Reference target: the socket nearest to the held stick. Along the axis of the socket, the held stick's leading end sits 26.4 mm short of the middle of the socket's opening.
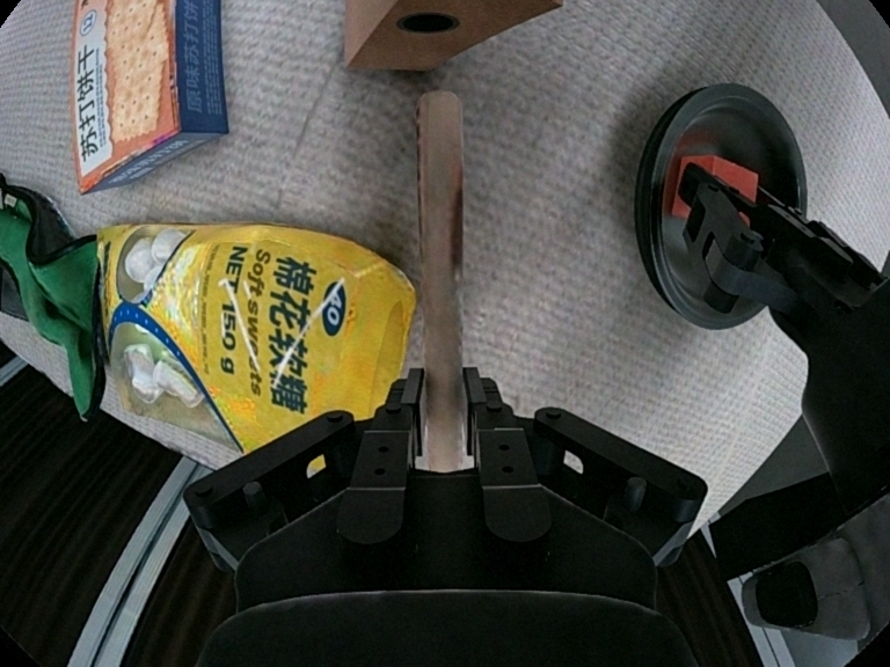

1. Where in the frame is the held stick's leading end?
(438, 94)

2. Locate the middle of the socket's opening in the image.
(428, 23)

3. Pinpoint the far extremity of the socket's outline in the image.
(428, 31)

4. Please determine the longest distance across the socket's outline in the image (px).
51 px

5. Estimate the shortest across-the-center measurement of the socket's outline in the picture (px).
17 px

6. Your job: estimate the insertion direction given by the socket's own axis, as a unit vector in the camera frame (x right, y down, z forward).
[-0.01, -0.90, -0.44]

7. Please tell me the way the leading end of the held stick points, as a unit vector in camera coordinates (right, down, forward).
[-0.01, -0.93, -0.36]

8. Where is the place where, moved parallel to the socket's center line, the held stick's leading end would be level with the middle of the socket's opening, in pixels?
(438, 31)

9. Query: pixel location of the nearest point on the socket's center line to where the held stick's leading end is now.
(428, 90)

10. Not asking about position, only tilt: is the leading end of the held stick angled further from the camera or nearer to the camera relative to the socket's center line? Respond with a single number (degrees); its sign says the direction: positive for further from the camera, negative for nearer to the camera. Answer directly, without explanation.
5

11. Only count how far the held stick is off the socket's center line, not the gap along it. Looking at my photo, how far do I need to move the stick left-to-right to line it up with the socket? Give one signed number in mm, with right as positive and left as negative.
-3.6 mm

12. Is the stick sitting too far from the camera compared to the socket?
Yes
